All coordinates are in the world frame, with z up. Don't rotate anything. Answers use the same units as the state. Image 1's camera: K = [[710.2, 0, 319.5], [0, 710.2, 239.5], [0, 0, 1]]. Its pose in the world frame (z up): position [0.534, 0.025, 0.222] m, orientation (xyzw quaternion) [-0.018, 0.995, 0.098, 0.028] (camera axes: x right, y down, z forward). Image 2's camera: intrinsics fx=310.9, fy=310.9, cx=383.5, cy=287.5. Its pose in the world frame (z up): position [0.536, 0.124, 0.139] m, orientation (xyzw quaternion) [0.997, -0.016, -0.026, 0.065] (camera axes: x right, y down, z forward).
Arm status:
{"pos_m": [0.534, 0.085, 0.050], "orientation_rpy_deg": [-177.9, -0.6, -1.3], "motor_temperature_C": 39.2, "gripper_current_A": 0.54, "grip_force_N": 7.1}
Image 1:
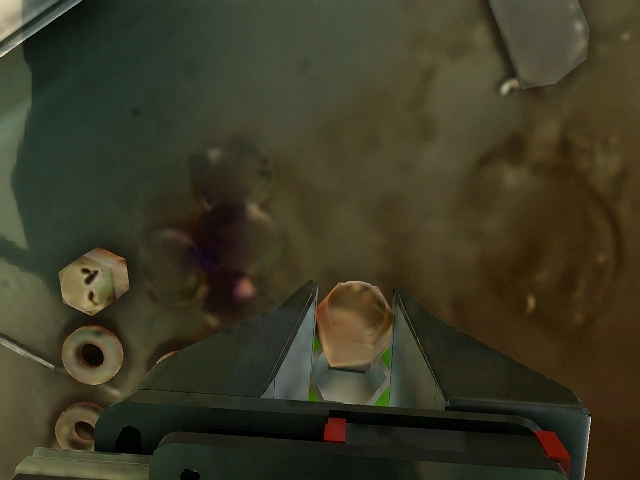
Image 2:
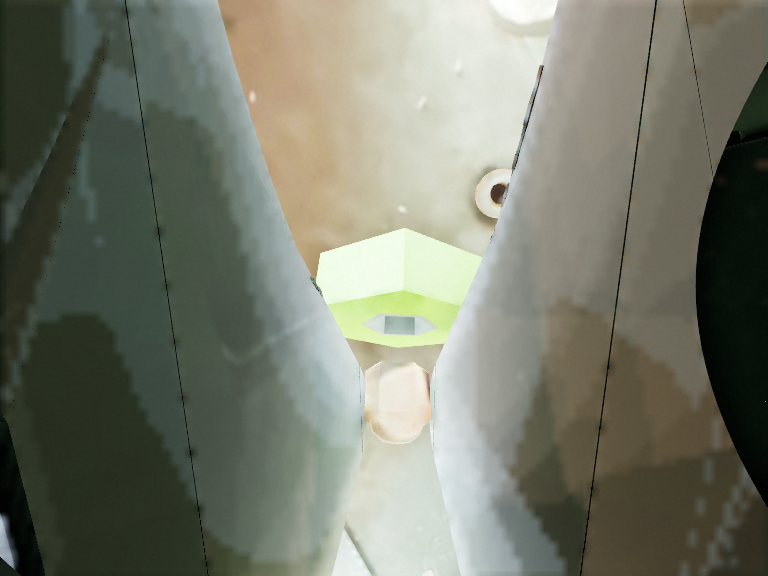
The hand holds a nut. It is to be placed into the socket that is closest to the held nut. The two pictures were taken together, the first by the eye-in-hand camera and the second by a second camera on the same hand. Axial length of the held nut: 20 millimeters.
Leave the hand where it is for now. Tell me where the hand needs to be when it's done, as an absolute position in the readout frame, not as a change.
[0.534, 0.085, 0.050]
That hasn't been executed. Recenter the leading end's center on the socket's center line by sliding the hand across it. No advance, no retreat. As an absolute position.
[0.534, 0.085, 0.050]
